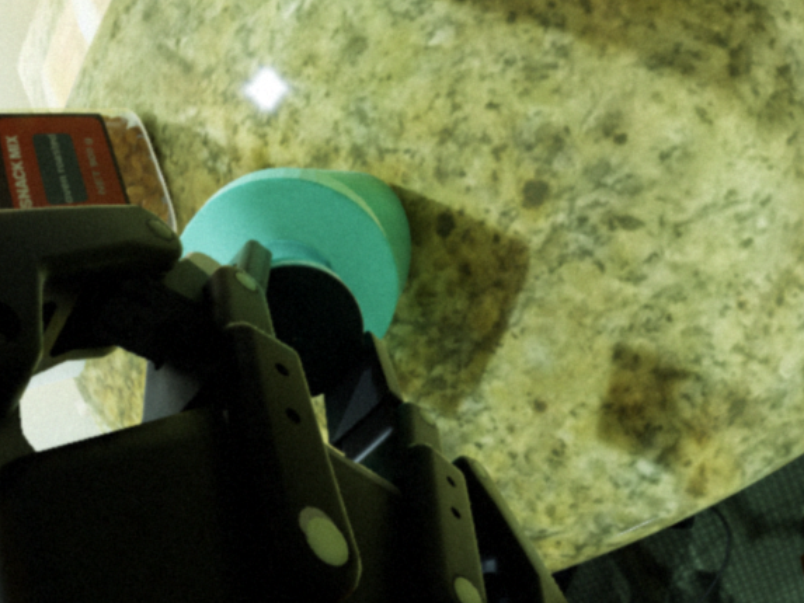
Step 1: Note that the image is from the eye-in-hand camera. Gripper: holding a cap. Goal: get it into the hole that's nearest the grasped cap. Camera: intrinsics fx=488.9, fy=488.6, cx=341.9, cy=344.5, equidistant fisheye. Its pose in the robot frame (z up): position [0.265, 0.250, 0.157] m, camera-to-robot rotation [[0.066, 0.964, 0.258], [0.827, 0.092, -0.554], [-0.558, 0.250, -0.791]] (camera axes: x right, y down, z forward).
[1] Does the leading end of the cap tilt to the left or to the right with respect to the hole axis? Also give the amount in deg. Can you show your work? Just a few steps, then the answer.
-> Leading end at [289, 322]
10 mm back along its center line: [292, 333]
If it were straight, that would be at [287, 338]
The difference has a component of 4.4 px to the right
At about 3.52 px/mm, that's 4.4 / 3.52 = 1.2 mm
Its rear end leans asin(1.2 / 10) = 7° that way, so its leading end points to the left
=> 7° left
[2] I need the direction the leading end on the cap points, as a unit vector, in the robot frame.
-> [-0.11, -0.71, -0.70]
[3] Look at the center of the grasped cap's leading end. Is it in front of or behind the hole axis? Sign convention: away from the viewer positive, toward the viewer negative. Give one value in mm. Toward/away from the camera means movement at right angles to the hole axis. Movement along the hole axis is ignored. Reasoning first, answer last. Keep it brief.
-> Leading end at [289, 322], hole at [282, 293]
Gap along the axis ≈ 35.1 mm
Pushed straight in, it lands at [293, 278]
Its miss has a component of 16.0 px toward the viewer
Scale that way ≈ 2.48 px/mm
Offset = 16.0 / 2.48 = 6.5 mm
=> -6.5
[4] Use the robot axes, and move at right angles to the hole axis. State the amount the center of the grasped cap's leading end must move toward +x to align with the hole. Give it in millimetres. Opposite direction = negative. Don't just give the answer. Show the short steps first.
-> Move to the right ≈ -3.3 mm, along [0.21, 0.76, -0.62]
Move away from the viewer ≈ 6.4 mm, along [0.94, -0.32, -0.08]
x: -3.3 × 0.21 + 6.4 × 0.94 = 5.3 mm
=> +5.3
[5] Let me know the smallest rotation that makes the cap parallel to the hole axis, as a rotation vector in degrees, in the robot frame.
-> [9, 6, -7]
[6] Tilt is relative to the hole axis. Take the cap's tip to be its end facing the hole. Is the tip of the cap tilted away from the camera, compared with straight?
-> Yes
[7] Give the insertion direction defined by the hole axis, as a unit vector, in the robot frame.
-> [-0.26, -0.57, -0.78]
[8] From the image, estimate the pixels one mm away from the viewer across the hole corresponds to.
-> 2.4
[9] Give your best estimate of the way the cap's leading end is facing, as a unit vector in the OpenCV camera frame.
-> [-0.20, -0.35, 0.92]
